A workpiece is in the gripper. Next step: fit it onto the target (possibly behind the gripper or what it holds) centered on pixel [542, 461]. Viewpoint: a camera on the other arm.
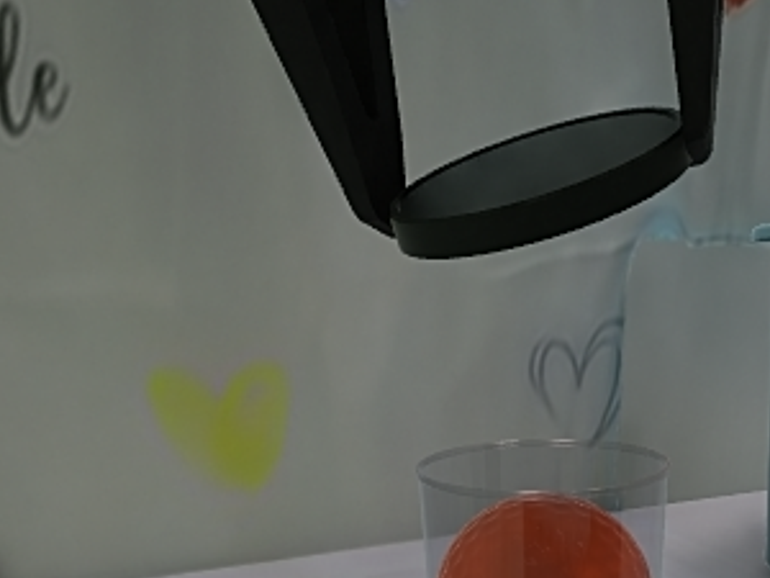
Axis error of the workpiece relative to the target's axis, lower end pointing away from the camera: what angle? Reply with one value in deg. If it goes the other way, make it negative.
16

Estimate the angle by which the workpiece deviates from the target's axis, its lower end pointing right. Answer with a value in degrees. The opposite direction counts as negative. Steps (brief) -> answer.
Lower end at (540, 197)
10 mm back along its center line: (524, 122)
If it were straight, that would be at (539, 119)
The difference has a component of 15.1 px left
At about 6.66 px/mm, that's 15.1 / 6.66 = 2.3 mm
Its top leans asin(2.3 / 10) = 13° that way, so its lower end points right
Final answer: 13

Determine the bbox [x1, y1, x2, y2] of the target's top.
[415, 438, 671, 491]

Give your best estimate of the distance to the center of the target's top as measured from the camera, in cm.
15.5 cm

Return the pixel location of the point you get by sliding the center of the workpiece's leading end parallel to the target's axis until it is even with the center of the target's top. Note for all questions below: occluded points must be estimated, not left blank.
(543, 461)

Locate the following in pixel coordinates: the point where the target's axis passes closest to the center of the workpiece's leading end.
(539, 198)
